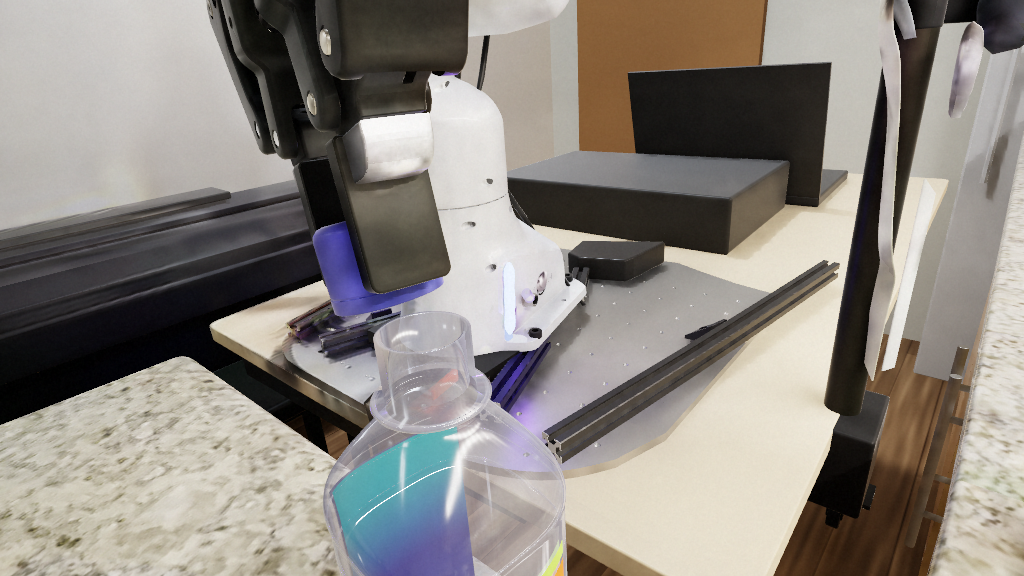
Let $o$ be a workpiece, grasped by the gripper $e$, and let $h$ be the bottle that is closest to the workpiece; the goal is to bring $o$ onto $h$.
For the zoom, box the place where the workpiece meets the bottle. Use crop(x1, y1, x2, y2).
crop(290, 200, 540, 450)
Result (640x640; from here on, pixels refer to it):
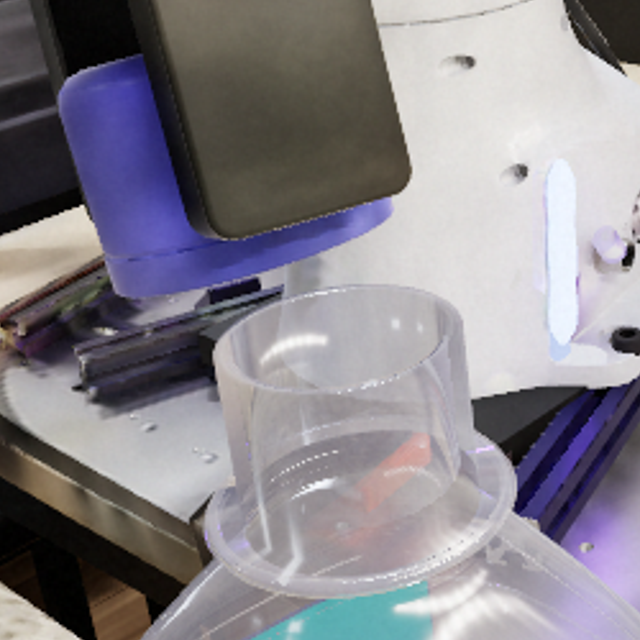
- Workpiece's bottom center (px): (257, 250)
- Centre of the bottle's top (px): (339, 336)
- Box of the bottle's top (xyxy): [214, 283, 461, 396]
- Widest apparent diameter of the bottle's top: 252 px
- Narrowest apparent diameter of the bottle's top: 108 px
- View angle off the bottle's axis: 64°
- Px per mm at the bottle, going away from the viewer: 4.3
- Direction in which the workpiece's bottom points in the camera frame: [0.25, 0.95, 0.20]
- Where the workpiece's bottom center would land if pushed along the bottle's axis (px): (264, 290)
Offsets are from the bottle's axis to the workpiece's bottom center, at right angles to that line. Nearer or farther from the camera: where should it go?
nearer
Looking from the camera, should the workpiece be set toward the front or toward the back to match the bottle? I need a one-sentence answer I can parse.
It should be set toward the front.
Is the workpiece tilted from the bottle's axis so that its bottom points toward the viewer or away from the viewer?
Toward
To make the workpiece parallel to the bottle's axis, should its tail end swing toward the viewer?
Yes
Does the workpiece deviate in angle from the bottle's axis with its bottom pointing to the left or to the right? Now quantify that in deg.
Right, 8°
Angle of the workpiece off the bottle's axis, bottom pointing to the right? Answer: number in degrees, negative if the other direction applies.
8
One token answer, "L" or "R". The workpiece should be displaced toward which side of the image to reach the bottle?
R
